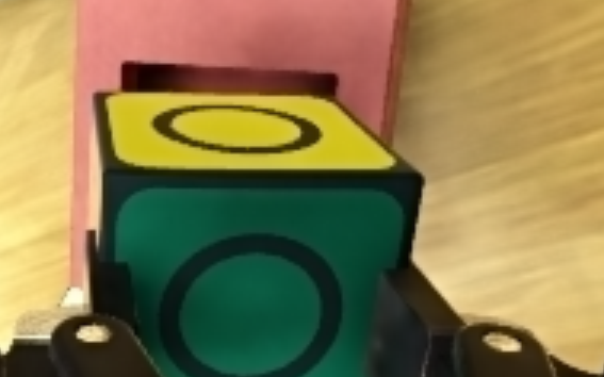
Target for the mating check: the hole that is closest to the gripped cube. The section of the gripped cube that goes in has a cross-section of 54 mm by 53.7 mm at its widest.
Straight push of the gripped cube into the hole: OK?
Not yet. Tilt the gripped cube's tail end 17° to the left and 6° toward the top of the picture, pivoting on its leading end. Shift the gripped cube 0.001 m to the left and 0.001 m toward the top of the picture. Then slide it straight in.
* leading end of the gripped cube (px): (204, 203)
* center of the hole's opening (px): (218, 172)
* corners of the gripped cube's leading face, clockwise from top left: (91, 89), (335, 93), (306, 307), (85, 303)
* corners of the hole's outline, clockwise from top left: (120, 61), (339, 73), (316, 282), (113, 258)
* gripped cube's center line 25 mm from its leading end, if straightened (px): (185, 234)
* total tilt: 18°
